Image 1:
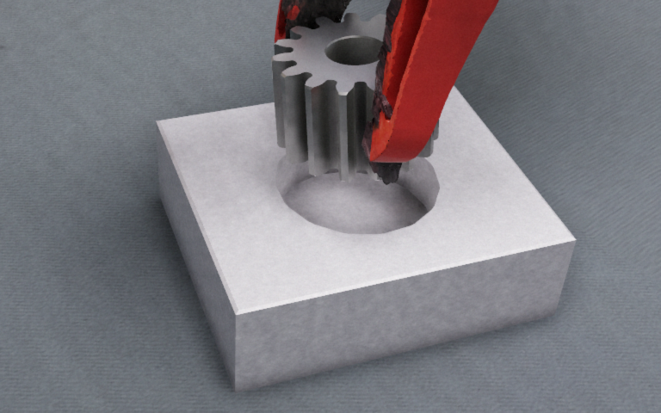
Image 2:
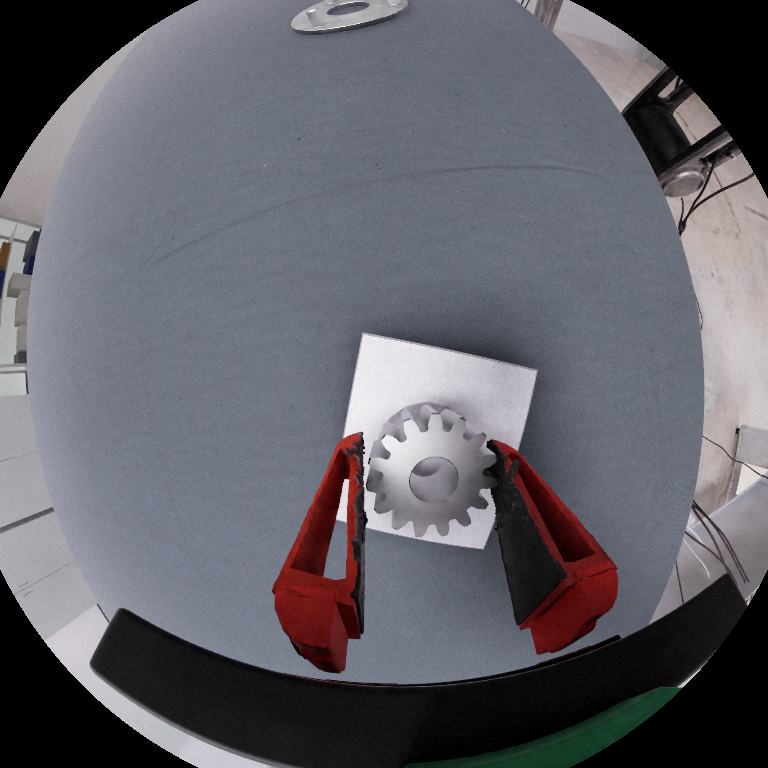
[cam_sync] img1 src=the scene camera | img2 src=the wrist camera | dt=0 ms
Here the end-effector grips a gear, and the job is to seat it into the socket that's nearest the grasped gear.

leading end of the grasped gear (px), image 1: [357, 136]
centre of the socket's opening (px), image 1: [357, 179]
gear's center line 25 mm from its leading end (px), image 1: [355, 52]
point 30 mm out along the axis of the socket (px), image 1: [366, 88]
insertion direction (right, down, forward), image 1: [-0.06, 0.76, 0.65]
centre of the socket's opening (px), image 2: [426, 451]
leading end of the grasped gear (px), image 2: [424, 458]
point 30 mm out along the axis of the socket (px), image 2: [427, 476]
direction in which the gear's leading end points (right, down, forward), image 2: [0.02, -0.02, 1.00]
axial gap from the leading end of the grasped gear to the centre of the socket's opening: 16 mm
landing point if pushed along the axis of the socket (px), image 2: [424, 447]
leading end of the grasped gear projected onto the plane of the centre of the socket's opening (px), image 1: [352, 183]
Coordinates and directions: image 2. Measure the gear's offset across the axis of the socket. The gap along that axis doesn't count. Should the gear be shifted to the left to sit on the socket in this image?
No
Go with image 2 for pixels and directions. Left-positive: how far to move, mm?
-1 mm
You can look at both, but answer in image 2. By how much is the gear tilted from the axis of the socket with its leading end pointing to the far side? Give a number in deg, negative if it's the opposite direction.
2
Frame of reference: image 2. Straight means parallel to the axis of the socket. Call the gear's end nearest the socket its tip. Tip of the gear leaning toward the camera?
No
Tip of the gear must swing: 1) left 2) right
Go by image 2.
2
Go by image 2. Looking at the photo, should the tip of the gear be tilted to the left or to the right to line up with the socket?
To the right.
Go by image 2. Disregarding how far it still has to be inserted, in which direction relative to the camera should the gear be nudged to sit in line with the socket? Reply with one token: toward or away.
away
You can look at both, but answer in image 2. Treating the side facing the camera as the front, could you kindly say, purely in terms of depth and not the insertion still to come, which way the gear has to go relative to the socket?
Toward the back
